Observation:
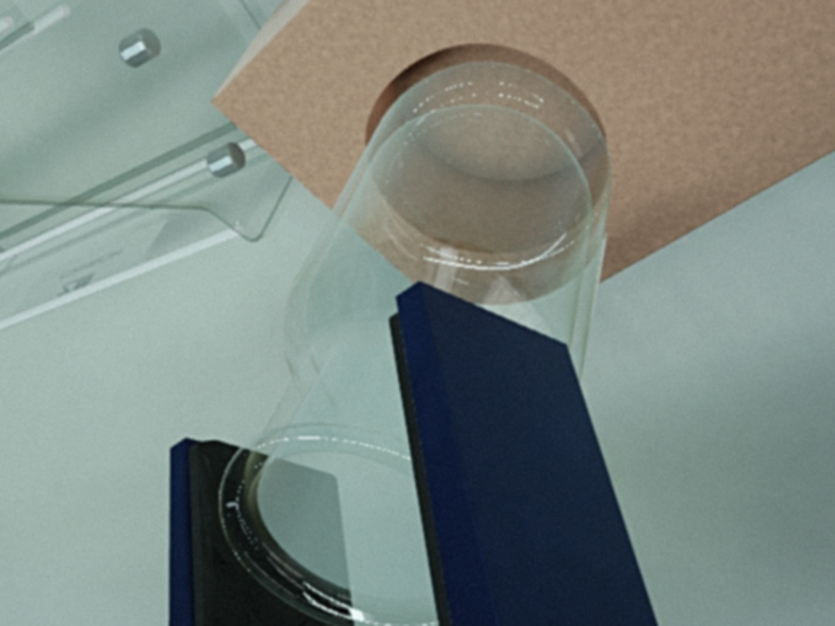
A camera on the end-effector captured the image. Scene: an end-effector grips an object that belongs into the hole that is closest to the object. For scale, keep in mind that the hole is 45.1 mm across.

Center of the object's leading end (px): [488, 171]
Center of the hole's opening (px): [482, 156]
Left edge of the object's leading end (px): [374, 138]
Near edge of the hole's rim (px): [513, 47]
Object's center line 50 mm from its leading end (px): [428, 339]
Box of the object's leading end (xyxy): [374, 58, 612, 268]
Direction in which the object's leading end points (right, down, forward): [0.32, -0.59, 0.74]
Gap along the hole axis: 4.4 mm
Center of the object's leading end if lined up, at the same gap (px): [478, 169]
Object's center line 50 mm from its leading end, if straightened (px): [436, 357]
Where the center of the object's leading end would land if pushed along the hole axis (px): [492, 158]

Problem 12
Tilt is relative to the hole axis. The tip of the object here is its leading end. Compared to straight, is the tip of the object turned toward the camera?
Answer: No

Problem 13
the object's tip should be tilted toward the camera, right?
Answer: yes

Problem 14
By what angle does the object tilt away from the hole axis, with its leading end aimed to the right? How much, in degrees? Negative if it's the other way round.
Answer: 2.1
